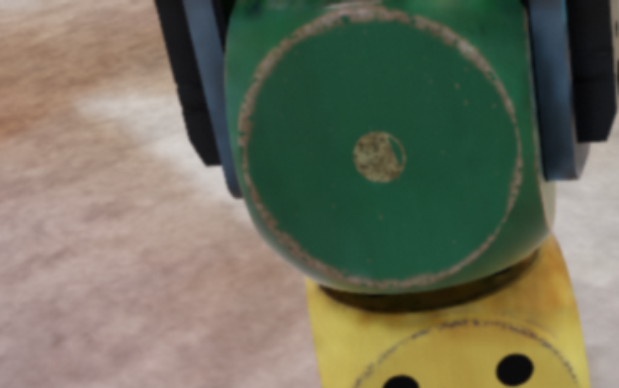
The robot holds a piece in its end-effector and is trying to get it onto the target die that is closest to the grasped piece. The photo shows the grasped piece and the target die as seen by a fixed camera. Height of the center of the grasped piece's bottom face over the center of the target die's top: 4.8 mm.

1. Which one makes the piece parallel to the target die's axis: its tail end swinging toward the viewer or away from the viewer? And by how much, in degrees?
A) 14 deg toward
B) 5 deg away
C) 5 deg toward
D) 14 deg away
C

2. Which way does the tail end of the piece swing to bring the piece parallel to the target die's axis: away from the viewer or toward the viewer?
toward

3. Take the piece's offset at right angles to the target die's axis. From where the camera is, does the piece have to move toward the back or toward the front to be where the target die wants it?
back

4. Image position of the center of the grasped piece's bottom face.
(423, 243)

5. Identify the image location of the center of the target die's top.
(429, 251)

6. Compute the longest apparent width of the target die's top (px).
250 px

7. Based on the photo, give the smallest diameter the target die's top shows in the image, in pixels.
113 px

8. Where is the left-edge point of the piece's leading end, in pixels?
(293, 262)

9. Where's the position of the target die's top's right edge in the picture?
(553, 232)

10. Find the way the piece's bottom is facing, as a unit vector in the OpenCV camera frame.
[0.13, 0.87, 0.48]

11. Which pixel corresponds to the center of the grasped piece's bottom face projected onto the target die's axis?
(426, 229)

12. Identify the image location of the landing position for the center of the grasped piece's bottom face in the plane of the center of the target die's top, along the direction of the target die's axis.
(426, 266)
